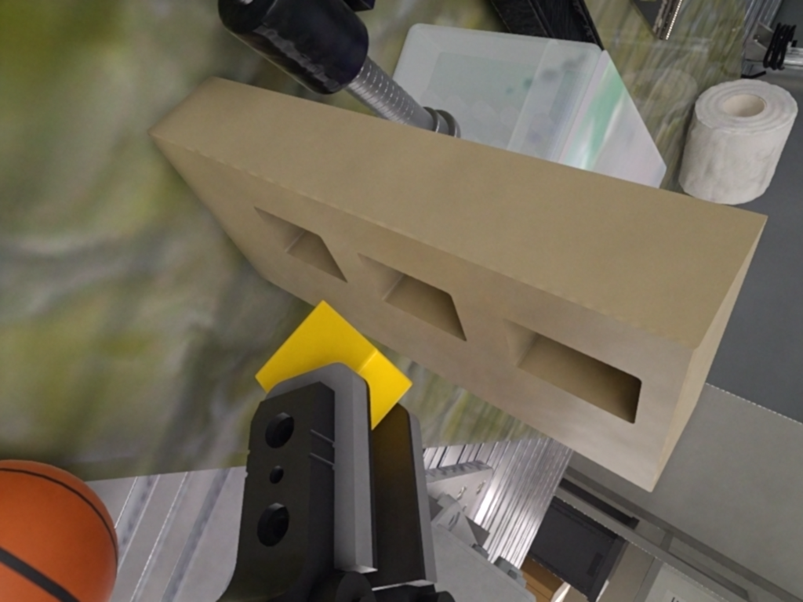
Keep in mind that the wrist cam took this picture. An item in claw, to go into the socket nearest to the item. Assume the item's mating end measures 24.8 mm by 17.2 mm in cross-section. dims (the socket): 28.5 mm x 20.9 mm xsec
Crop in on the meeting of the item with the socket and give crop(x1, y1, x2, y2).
crop(280, 150, 510, 380)
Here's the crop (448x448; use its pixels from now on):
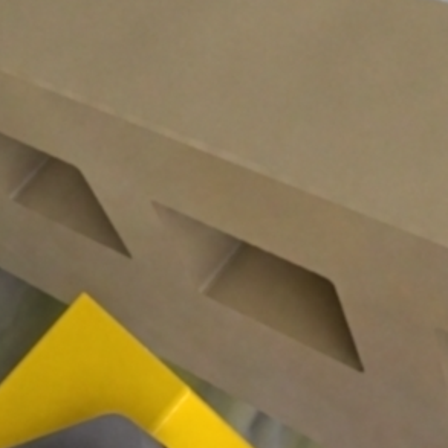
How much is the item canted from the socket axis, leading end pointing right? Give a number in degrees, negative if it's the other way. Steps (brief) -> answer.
Leading end at [169, 371]
10 mm back along its center line: [112, 433]
If it were straight, that would be at [117, 436]
The difference has a component of 6.3 px left
At about 8.47 px/mm, that's 6.3 / 8.47 = 0.7 mm
Its rear end leans asin(0.7 / 10) = 4° that way, so its leading end points right
=> 4
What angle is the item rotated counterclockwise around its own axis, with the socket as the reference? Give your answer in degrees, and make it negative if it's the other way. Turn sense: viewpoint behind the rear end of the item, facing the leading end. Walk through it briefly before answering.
Across its leading end, its midline runs from [118, 324] to [228, 425]
Matched to the socket, that would run from [110, 317] to [235, 431]
So it's rolled about 9° counterclockwise
=> 9
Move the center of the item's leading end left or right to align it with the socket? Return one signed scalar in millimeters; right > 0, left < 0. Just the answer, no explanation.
2.0
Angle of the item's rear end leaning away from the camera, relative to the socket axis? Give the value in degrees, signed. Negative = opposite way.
13
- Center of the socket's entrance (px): [257, 287]
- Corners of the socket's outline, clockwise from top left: [148, 198], [333, 280], [366, 375], [198, 292]
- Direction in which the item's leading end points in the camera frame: [0.68, -0.73, 0.10]
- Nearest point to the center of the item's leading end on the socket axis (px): [181, 382]
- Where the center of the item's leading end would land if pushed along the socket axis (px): [246, 275]
